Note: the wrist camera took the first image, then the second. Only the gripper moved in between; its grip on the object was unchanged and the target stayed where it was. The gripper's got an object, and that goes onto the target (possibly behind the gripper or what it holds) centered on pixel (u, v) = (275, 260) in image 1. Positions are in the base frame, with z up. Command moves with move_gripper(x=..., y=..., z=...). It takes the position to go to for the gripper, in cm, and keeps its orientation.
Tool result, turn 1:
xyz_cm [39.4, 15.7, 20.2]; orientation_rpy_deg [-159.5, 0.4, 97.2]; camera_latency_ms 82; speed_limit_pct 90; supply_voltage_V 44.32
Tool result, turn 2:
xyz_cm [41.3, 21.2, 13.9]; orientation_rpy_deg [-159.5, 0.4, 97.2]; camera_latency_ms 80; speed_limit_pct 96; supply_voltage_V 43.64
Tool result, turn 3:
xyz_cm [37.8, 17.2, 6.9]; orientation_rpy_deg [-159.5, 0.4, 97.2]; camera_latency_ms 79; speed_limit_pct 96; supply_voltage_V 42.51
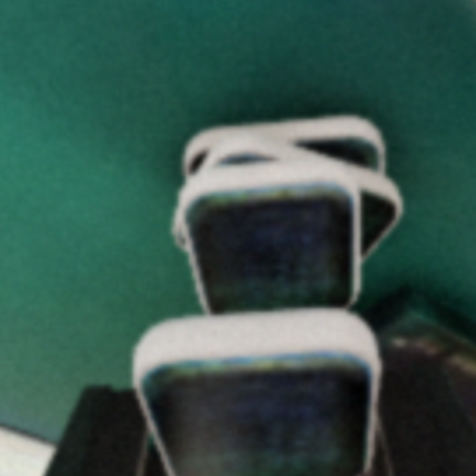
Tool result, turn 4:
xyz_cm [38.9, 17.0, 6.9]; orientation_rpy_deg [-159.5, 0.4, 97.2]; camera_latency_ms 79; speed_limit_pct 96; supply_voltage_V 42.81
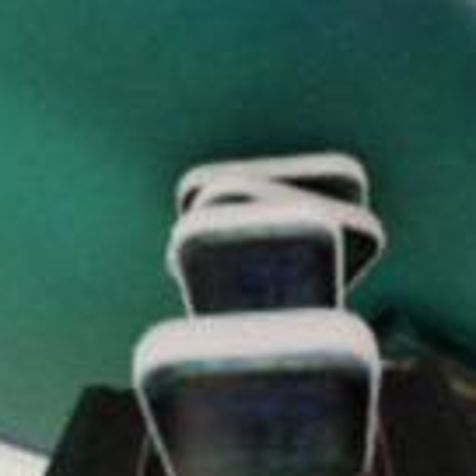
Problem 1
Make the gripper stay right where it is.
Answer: move_gripper(x=38.9, y=17.0, z=6.9)
